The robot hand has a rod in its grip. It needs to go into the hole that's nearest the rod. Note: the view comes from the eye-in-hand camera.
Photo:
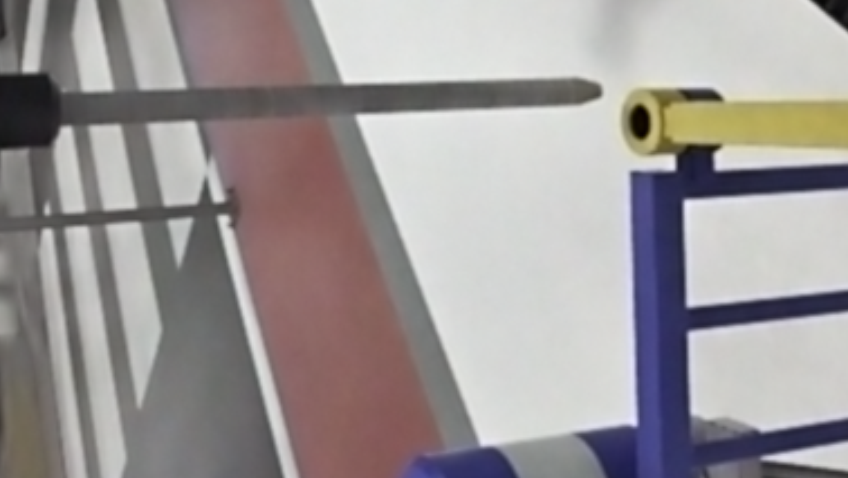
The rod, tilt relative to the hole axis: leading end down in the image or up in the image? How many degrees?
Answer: 1° up
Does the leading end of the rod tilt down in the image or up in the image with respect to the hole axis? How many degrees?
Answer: 1° up
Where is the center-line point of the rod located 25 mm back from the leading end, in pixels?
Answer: (492, 94)
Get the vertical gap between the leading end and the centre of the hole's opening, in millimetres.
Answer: 7
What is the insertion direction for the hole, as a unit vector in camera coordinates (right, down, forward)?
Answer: [0.92, 0.00, 0.40]
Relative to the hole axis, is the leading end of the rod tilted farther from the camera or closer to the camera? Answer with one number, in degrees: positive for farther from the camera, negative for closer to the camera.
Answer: -1
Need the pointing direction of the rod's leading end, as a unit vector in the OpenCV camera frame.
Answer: [0.92, -0.01, 0.39]
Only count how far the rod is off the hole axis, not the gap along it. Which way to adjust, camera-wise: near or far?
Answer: Near.
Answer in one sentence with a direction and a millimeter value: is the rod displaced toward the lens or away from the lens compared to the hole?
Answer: It is displaced 5 mm away from the lens.
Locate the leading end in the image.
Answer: (598, 90)
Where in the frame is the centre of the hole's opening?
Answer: (639, 122)
